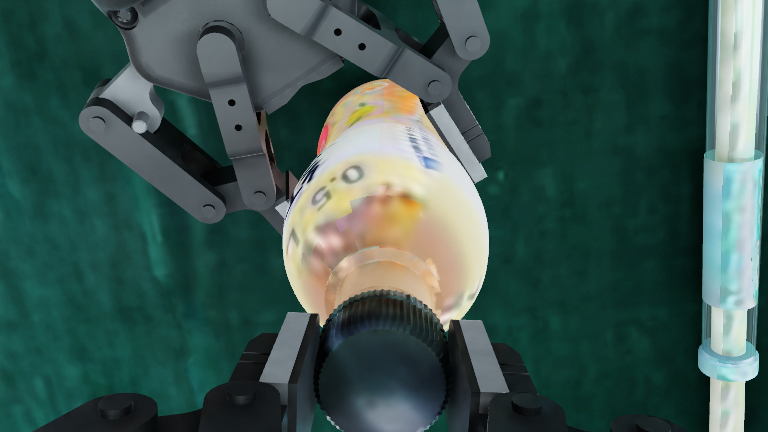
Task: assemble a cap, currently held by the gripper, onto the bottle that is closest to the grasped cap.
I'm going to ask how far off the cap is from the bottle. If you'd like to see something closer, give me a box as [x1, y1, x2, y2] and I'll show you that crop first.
[300, 252, 480, 432]
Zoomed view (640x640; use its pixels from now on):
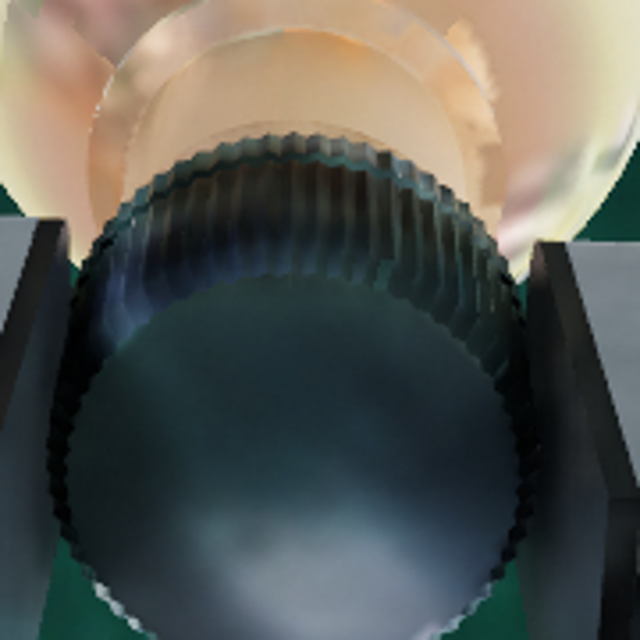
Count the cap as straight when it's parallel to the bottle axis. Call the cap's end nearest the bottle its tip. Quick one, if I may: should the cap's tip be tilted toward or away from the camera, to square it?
Toward
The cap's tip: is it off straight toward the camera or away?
Away, by 3.4°.
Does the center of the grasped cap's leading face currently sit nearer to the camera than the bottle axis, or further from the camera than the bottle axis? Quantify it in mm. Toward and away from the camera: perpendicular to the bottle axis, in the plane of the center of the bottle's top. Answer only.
0.3 mm further
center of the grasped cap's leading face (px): (295, 346)
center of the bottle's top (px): (293, 286)
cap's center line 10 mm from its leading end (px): (293, 422)
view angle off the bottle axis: 29.1°
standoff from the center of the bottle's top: 7.4 mm
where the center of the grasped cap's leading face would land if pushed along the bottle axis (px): (297, 289)
